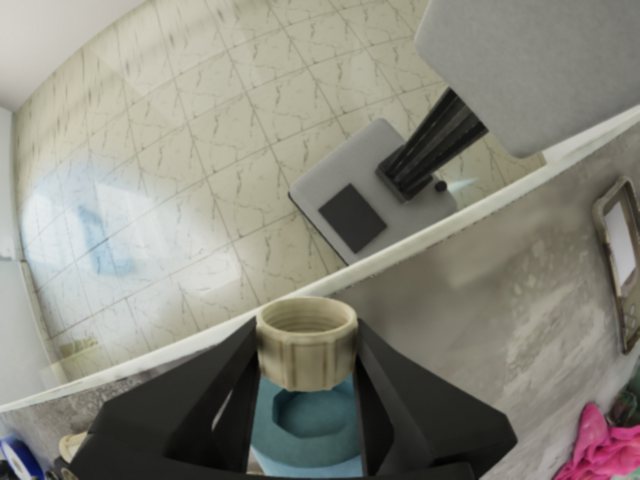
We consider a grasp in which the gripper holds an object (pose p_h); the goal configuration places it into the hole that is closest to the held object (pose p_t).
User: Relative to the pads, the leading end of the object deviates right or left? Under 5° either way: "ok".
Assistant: ok

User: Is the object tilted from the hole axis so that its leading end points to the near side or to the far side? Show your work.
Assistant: If it were straight, the object would be seen about 51° from end-on
It's seen about 56° from end-on
Its back end leans 56 - 51 = 5° to the far side, so its leading end points to the near side
So: Near side

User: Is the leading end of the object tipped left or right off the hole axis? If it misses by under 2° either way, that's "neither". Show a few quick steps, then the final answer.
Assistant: Leading end at (307, 367)
20 mm back along its center line: (306, 324)
If it were straight, that would be at (298, 327)
The difference has a component of 8.2 px right
At about 2.63 px/mm, that's 8.2 / 2.63 = 3.1 mm
Its back end leans asin(3.1 / 20) = 9° that way, so its leading end points left
So: Left

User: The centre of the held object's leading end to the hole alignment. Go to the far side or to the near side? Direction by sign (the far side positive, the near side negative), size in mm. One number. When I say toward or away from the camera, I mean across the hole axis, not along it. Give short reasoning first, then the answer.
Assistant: Leading end at (307, 367), hole at (314, 403)
Gap along the axis ≈ 26.4 mm
Pushed straight in, it lands at (316, 409)
Its miss has a component of 5.6 px to the near side
Scale that way ≈ 1.49 px/mm
Offset = 5.6 / 1.49 = 3.8 mm
So: 3.8
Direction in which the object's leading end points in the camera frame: [0.00, 0.99, 0.15]
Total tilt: 10°
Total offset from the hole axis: 3.7 mm
